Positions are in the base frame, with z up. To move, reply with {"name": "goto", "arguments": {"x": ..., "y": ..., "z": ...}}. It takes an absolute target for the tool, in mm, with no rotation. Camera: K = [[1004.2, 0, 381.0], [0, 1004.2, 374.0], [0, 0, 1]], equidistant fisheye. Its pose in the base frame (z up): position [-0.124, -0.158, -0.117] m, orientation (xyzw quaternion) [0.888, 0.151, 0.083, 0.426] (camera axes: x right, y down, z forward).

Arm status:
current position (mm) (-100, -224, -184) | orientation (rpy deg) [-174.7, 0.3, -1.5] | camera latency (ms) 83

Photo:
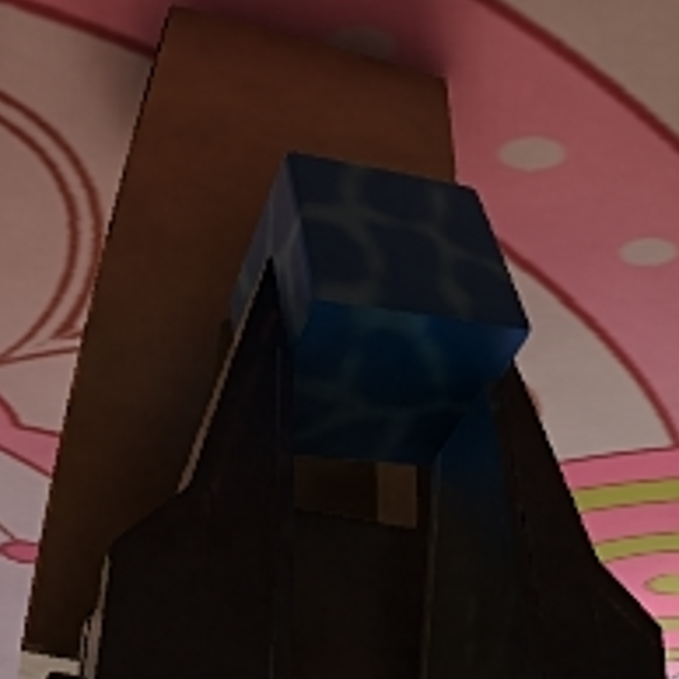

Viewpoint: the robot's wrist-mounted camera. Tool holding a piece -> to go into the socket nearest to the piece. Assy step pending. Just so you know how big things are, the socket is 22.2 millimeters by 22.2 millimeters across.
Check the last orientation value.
[-174.7, 0.3, -1.5]
